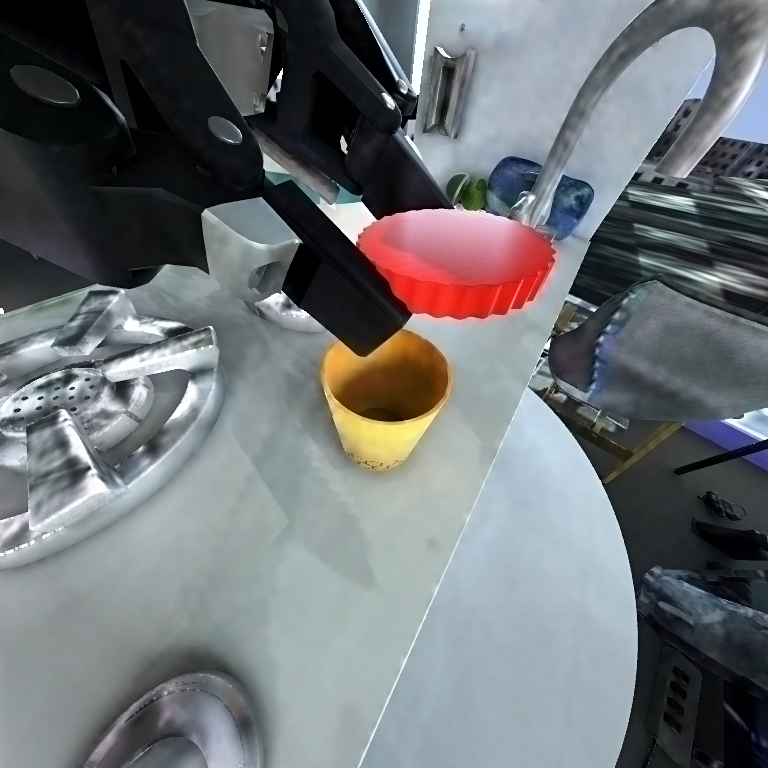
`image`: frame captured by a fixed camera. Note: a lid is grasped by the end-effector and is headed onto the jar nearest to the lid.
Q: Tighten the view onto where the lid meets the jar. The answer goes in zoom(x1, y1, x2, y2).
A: zoom(190, 100, 600, 510)
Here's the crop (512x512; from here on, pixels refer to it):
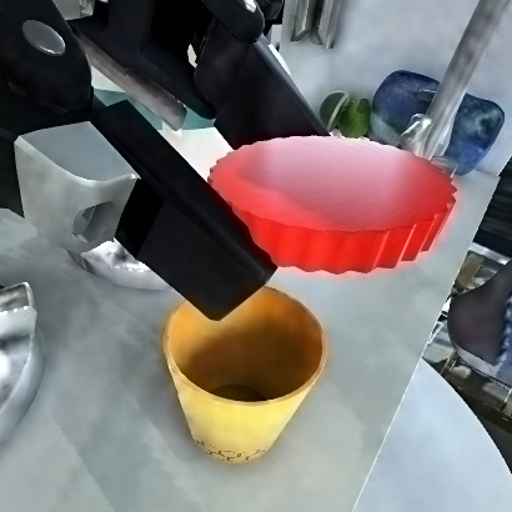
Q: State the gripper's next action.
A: Tilt the lid's upper end 5° to the right, pivoting on its bottom. Move the lid 12 mm to the left and 15 mm toward the viewer. Then guide it straight on.
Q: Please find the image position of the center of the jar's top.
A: (246, 333)
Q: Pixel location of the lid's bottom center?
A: (319, 209)
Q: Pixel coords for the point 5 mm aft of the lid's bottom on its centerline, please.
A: (324, 186)
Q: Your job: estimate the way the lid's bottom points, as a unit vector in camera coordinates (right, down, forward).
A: [0.01, 0.64, 0.77]
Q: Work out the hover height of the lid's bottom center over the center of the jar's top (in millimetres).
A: 29 mm
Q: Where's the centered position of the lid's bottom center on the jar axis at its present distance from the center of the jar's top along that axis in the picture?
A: (258, 235)
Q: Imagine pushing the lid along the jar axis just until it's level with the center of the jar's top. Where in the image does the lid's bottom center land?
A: (293, 304)
